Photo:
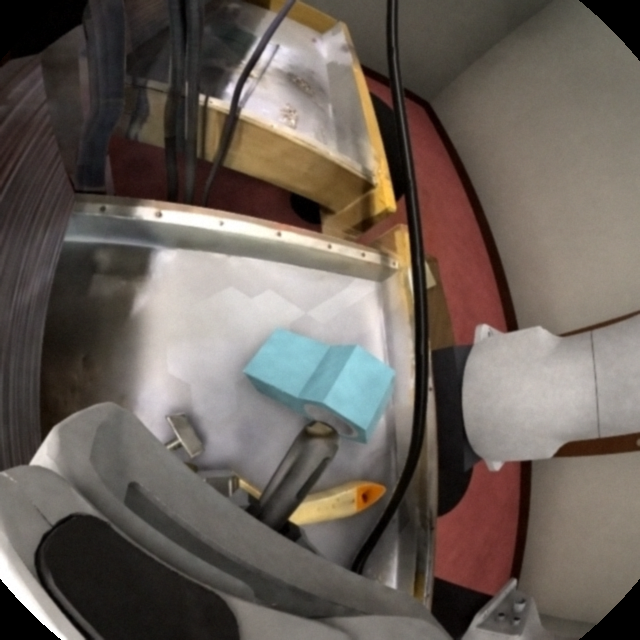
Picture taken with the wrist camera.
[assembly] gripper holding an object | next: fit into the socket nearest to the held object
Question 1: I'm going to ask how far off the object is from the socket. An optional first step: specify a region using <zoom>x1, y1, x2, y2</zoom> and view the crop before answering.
<zoom>200, 350, 380, 530</zoom>
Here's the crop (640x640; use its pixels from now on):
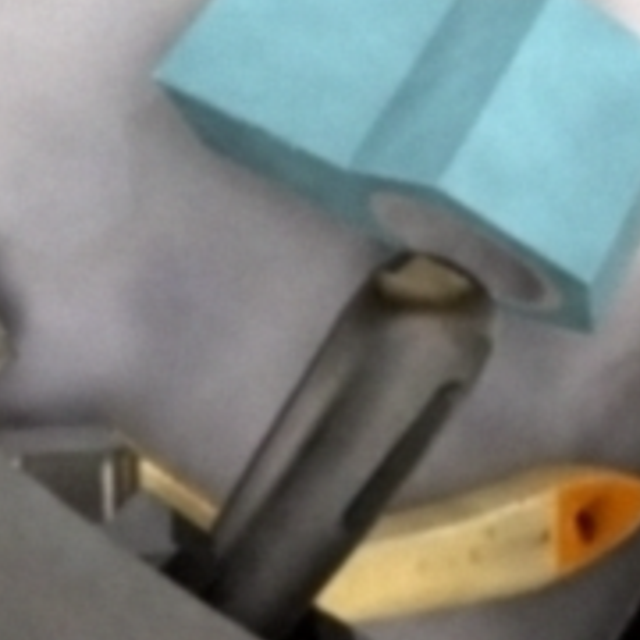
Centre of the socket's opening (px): (463, 255)
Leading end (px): (458, 267)
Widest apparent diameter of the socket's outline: 185 px
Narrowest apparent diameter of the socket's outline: 48 px
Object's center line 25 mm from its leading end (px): (387, 378)
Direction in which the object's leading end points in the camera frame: [0.51, -0.69, 0.50]
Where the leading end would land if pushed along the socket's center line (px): (461, 261)

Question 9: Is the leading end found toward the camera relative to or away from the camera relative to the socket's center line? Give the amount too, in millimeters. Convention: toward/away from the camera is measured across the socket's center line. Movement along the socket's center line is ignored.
Can't tell exactly from this view: somewhere between 3.0 mm toward and 8.0 mm away. I'd look again from closer, or from another side.

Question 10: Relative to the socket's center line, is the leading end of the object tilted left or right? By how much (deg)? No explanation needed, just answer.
1 deg right

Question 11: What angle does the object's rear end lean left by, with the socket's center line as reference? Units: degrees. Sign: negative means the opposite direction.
1
